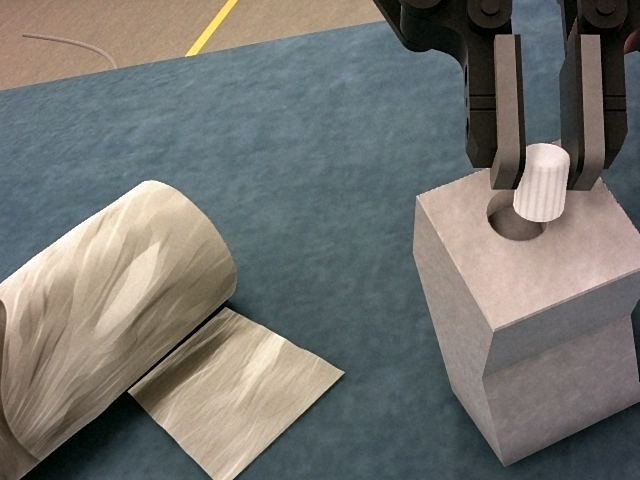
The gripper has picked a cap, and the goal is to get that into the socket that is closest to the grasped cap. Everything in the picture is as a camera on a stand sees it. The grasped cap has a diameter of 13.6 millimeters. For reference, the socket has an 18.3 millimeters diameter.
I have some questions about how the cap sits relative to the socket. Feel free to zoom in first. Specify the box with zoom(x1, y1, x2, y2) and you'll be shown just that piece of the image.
zoom(400, 140, 620, 360)
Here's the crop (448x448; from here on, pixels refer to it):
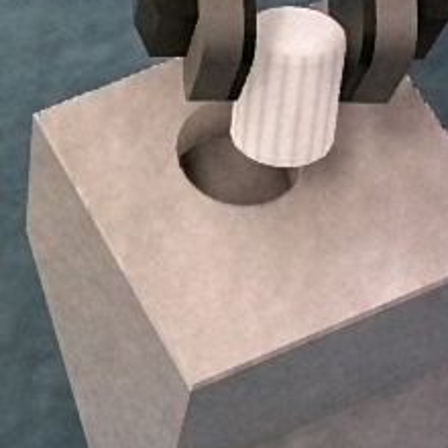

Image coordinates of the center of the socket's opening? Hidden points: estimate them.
[240, 151]

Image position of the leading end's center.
[280, 144]

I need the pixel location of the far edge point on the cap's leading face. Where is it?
[289, 120]

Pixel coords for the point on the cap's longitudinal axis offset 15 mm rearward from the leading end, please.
[291, 48]

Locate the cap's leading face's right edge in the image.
[331, 151]

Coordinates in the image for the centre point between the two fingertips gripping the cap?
[293, 28]

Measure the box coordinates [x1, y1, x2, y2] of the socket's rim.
[176, 97, 304, 205]

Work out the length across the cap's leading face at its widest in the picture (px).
101 px

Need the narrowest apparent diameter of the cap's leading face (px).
51 px

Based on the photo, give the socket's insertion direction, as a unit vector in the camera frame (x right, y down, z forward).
[0.06, 0.50, 0.87]

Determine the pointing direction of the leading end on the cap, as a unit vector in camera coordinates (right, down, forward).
[0.03, 0.83, 0.55]

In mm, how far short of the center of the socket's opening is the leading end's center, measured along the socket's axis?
13.0 mm

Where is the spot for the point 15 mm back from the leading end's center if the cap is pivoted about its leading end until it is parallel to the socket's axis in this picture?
[297, 84]

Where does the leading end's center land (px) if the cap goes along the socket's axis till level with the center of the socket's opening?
[267, 192]

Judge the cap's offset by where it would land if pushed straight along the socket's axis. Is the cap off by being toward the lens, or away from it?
Toward the lens, 5.7 mm.

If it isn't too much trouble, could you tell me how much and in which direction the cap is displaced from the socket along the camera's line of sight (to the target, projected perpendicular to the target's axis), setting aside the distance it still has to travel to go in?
5.7 mm toward the camera

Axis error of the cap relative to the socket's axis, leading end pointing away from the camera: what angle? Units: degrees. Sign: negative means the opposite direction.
-26

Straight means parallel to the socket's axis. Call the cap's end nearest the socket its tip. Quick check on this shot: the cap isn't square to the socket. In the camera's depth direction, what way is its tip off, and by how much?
Toward the camera, 26°

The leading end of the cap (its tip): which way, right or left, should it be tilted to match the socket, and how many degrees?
Left, 7°

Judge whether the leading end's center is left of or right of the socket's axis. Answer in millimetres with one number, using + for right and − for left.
5.1

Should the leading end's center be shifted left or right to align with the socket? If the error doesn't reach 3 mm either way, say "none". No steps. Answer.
left
